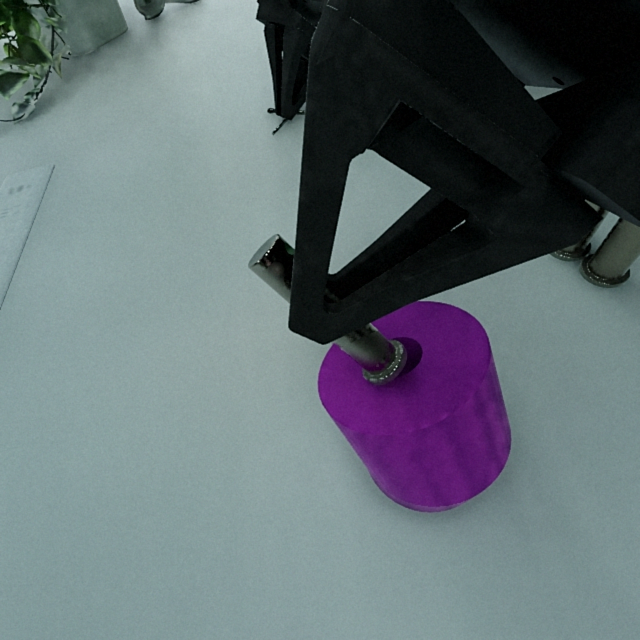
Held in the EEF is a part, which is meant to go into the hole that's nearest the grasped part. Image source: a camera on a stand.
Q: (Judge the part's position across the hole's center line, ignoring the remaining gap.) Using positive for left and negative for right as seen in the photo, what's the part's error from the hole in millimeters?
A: +4.3 mm
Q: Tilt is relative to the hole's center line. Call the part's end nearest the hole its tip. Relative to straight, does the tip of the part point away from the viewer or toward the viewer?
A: toward
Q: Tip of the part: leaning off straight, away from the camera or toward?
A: Toward
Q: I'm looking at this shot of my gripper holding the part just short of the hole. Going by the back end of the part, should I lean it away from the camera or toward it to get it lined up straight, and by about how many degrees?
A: Toward the camera, 3.8°
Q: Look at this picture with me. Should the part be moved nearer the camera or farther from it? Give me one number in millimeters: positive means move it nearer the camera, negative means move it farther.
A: -7.2 mm
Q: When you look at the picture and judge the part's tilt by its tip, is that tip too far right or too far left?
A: The tip is too far right.
